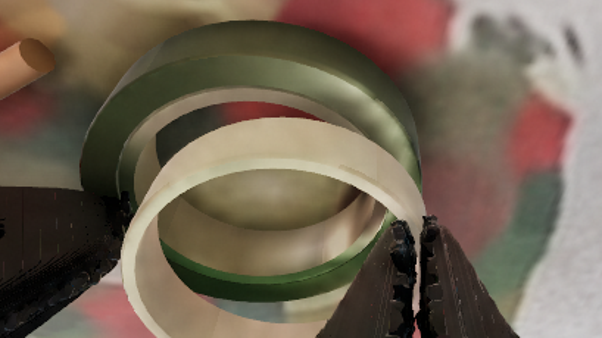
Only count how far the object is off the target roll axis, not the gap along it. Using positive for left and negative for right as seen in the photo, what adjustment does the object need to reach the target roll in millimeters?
+6.8 mm
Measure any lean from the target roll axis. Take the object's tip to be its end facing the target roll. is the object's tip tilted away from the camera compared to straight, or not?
yes
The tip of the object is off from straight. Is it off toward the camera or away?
away
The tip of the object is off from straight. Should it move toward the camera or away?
toward
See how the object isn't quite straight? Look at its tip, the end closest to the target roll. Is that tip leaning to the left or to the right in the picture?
Right
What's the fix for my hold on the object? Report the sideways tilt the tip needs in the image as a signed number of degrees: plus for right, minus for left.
-2°
